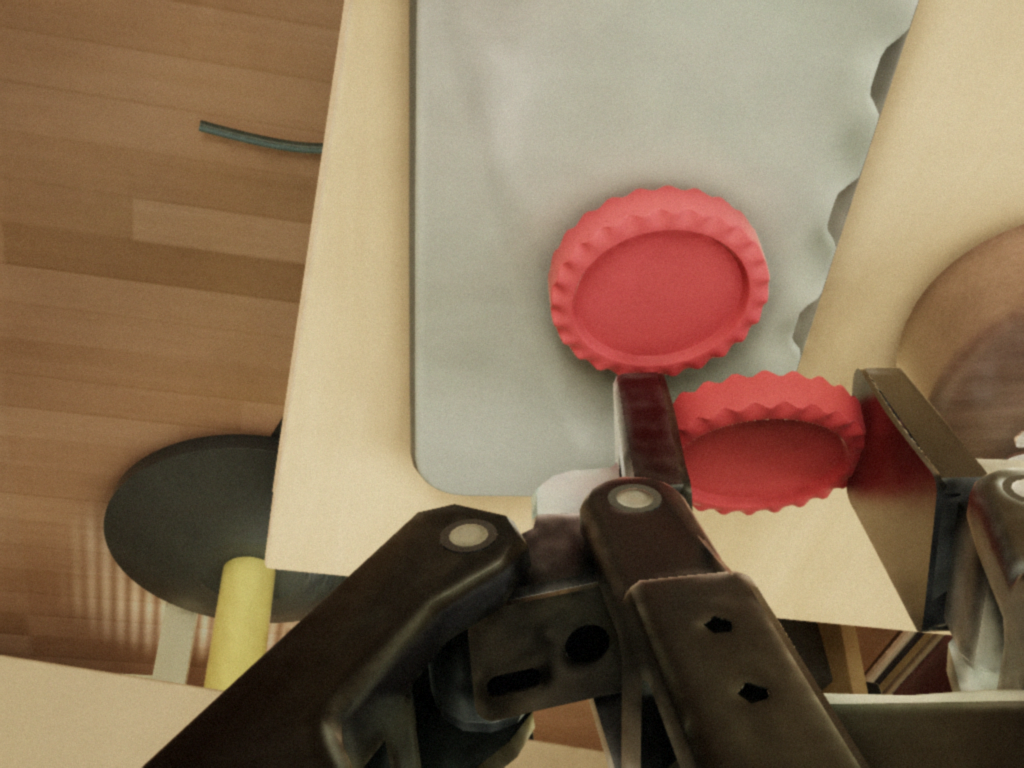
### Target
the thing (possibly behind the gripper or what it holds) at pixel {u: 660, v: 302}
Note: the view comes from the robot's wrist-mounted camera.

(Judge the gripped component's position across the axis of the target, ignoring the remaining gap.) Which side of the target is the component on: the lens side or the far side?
the far side
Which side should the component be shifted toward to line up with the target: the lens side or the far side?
the lens side
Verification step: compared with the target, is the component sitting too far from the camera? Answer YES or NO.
YES
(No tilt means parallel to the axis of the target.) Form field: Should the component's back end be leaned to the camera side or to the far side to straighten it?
The back end should be leaned 10° to the camera side.
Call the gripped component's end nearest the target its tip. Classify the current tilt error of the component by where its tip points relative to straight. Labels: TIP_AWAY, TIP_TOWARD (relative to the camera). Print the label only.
TIP_TOWARD
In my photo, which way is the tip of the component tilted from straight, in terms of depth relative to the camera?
Toward the camera
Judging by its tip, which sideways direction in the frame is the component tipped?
Right
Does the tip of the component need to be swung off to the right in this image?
No.
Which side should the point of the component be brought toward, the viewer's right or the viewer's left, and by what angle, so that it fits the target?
The viewer's left, 6°
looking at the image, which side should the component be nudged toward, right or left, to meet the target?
left
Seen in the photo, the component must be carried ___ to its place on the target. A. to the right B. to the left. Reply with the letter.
B
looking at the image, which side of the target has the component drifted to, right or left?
right
